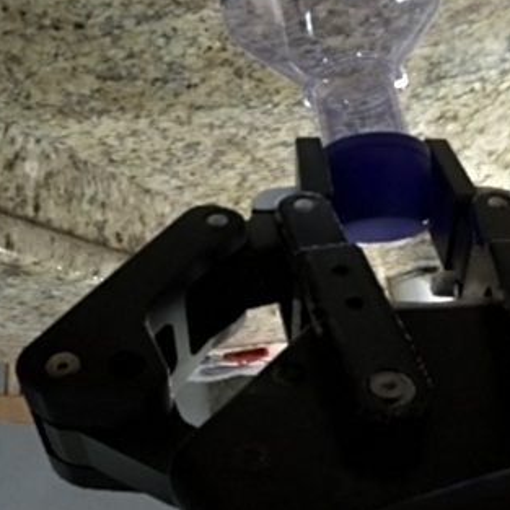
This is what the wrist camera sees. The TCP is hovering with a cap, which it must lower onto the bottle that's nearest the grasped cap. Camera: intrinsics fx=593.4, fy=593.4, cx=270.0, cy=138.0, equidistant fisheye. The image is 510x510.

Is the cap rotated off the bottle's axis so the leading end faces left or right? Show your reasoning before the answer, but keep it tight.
Leading end at (373, 155)
20 mm back along its center line: (378, 224)
If it were straight, that would be at (388, 222)
The difference has a component of 10.0 px left
At about 3.76 px/mm, that's 10.0 / 3.76 = 2.7 mm
Its rear end leans asin(2.7 / 20) = 8° that way, so its leading end points right
=> right
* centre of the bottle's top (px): (368, 150)
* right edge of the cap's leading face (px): (428, 149)
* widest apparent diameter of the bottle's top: 89 px
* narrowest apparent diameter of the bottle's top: 37 px
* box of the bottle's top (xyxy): [325, 129, 412, 170]
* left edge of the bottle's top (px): (325, 160)
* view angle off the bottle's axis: 65 deg
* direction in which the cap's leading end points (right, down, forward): [0.00, -0.91, 0.42]
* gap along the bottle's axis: 2.8 mm
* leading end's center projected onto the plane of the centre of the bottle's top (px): (371, 146)
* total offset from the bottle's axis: 2.7 mm
